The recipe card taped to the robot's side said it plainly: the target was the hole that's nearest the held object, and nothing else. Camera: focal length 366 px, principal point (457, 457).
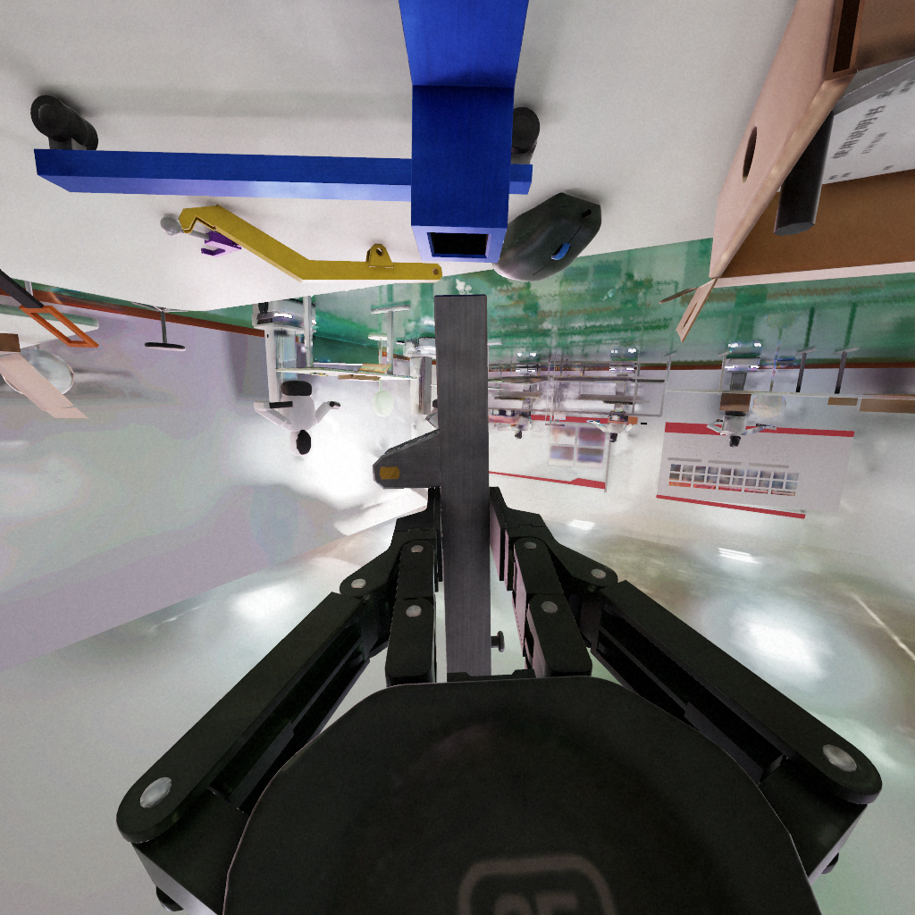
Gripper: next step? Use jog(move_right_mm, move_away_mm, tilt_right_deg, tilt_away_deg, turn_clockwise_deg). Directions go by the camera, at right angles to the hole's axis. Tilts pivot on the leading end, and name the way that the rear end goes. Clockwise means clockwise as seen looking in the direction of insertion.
jog(-0.6, -6.9, -3, 0, -3)

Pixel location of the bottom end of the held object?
(459, 300)

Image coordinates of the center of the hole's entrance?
(459, 246)

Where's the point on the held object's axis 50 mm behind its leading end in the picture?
(462, 426)

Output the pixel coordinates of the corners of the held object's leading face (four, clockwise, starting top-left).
(433, 294), (487, 293), (481, 306), (434, 307)

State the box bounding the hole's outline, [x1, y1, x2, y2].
[428, 232, 490, 257]

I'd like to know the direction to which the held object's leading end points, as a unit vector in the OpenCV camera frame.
[-0.03, -0.98, -0.17]

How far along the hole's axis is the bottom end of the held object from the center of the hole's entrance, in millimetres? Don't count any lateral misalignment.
18 mm

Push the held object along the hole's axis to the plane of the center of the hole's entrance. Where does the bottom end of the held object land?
(460, 253)

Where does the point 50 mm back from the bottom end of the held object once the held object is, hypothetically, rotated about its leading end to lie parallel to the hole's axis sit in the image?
(455, 426)
